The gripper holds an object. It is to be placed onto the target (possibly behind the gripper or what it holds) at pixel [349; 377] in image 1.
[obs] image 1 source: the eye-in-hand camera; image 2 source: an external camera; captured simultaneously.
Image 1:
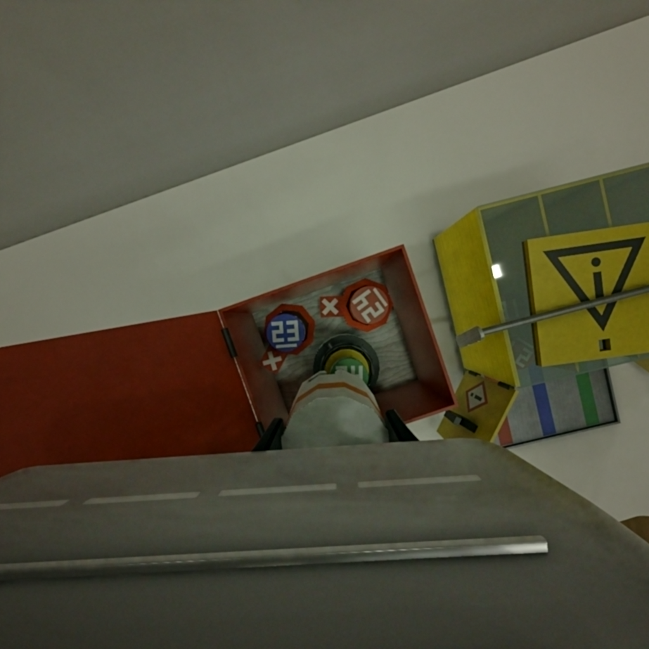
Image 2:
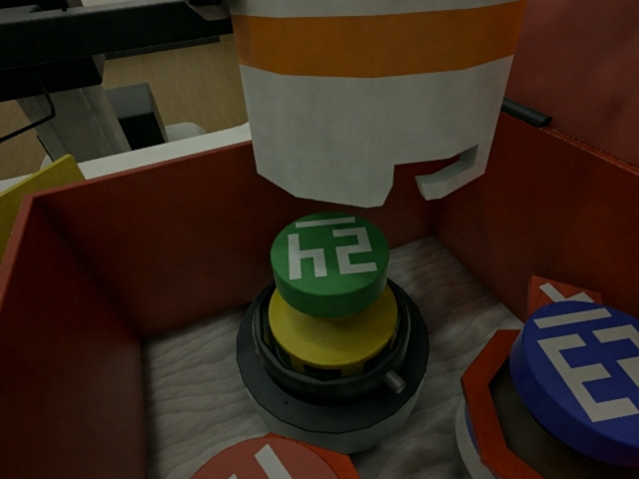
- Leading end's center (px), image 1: (334, 408)
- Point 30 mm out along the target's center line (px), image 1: (352, 388)
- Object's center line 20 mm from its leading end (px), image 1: (334, 422)
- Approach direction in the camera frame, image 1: [0.01, -0.03, 1.00]
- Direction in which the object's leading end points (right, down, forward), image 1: [0.03, -0.13, 0.99]
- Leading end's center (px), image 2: (366, 148)
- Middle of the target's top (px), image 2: (329, 248)
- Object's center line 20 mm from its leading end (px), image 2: (369, 72)
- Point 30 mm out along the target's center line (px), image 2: (324, 150)
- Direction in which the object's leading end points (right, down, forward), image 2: [0.05, 0.80, 0.60]
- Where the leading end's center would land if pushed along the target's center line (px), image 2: (364, 202)
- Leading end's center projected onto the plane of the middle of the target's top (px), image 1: (333, 400)
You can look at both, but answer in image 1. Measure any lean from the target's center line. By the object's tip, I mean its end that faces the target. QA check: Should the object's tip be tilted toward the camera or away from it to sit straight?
The tip should be tilted 5° away from the camera.
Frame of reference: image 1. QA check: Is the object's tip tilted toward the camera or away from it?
The tip is tilted 5° toward the camera.
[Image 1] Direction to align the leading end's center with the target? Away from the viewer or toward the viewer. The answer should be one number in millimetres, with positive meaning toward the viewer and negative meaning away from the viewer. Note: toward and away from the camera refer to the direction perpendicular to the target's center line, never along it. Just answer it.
16.7
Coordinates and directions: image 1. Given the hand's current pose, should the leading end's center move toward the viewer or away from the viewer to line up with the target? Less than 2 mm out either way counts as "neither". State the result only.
Toward
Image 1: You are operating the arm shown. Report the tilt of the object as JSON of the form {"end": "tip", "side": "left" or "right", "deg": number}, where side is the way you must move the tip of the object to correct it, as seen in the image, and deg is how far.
{"end": "tip", "side": "left", "deg": 2}
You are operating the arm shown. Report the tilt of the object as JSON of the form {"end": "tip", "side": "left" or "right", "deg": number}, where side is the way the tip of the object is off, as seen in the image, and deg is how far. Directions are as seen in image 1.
{"end": "tip", "side": "right", "deg": 2}
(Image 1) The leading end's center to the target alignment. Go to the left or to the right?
Right
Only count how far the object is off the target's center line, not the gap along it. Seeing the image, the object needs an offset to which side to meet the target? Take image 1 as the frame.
The right
